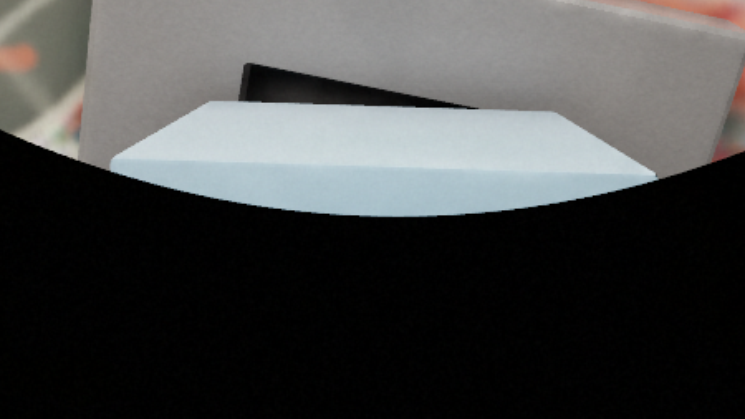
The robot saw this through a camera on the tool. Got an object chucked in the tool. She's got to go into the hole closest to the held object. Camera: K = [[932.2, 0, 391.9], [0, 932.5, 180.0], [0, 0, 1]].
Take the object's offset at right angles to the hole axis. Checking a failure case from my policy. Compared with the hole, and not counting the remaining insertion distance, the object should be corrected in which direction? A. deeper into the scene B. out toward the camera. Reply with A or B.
B
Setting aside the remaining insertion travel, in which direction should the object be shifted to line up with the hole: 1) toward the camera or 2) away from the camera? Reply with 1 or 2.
1
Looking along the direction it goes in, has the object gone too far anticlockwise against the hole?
Yes
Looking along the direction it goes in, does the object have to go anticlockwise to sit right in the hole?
No
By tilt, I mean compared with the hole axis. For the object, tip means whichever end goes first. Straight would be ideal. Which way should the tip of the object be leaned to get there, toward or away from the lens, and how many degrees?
Toward the lens, 10°
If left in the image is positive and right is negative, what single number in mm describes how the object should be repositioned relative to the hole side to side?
-0.7 mm
